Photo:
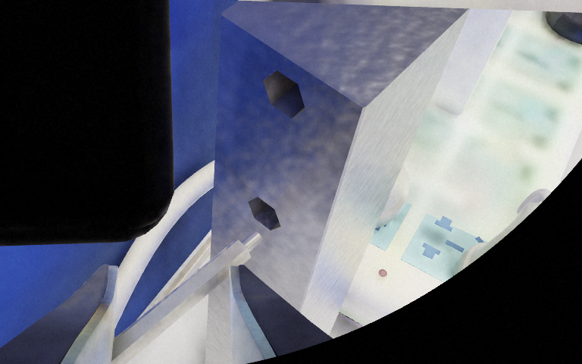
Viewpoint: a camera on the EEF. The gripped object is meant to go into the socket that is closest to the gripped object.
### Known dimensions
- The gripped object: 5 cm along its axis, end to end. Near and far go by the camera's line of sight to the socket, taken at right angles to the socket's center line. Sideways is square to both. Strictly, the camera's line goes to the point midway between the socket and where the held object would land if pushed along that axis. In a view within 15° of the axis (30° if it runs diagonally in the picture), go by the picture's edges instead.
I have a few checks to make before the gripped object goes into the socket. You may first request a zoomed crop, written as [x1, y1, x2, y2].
[150, 180, 330, 360]
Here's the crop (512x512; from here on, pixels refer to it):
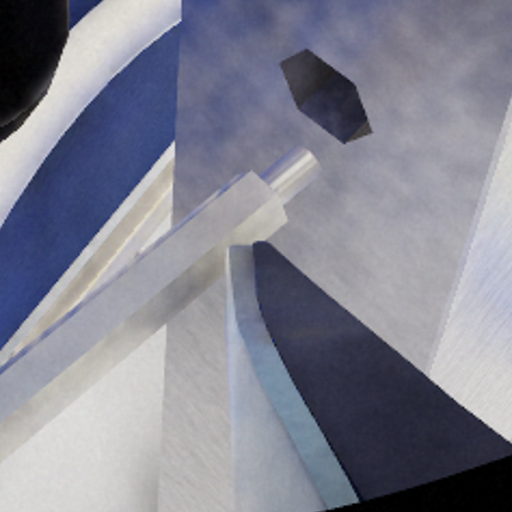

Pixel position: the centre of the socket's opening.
[325, 97]

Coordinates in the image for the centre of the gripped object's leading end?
[308, 159]

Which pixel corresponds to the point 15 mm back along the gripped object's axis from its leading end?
[166, 277]

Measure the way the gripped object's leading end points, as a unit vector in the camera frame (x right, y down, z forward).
[0.67, -0.54, 0.51]

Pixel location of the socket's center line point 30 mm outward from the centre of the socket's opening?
[48, 363]

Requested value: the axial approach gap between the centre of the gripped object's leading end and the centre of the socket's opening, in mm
3.9

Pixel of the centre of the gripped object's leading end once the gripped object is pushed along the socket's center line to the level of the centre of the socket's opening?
[340, 127]

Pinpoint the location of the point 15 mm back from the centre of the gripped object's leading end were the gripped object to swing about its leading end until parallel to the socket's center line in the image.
[176, 288]

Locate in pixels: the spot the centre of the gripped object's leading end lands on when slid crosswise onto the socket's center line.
[293, 128]

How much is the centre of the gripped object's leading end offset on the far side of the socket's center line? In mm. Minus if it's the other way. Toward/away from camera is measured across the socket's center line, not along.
1.8

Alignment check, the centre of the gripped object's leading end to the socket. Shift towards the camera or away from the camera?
towards

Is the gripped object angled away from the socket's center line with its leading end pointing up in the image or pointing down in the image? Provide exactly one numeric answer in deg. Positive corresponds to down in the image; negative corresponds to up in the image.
4.4
